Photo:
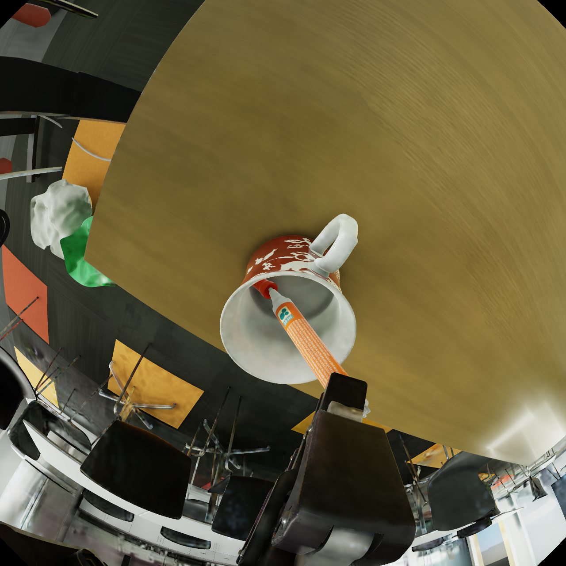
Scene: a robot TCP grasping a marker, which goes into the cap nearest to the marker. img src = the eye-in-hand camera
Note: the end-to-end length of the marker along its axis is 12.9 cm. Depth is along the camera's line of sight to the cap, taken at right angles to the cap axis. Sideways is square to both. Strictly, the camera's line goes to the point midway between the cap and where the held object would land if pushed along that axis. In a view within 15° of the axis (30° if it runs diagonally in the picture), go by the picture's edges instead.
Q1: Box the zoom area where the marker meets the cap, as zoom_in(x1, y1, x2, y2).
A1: zoom_in(220, 230, 320, 330)
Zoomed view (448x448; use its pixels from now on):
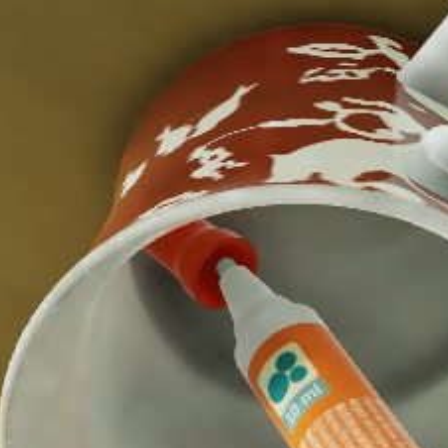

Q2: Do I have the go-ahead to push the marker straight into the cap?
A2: No. Swing the marker's rear end 13° toward the top of the picture and 3° to the far side, pivoting on its leading end. Move the marker 4.3 mm to the far side. Then slide it straight in.

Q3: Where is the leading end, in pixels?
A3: [223, 263]

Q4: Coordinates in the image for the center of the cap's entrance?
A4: [225, 273]

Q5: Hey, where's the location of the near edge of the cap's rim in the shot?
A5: [205, 259]

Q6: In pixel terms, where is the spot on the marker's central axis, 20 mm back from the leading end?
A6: [267, 325]

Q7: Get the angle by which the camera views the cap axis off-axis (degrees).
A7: 44

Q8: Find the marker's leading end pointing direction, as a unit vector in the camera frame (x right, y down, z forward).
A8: [-0.42, -0.53, 0.74]

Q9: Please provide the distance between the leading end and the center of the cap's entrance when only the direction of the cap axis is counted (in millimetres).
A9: 2.6

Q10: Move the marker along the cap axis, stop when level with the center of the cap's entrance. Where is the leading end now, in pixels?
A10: [216, 258]

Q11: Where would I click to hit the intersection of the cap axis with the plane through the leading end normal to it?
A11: [233, 279]

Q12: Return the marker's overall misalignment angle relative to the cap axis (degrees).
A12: 13
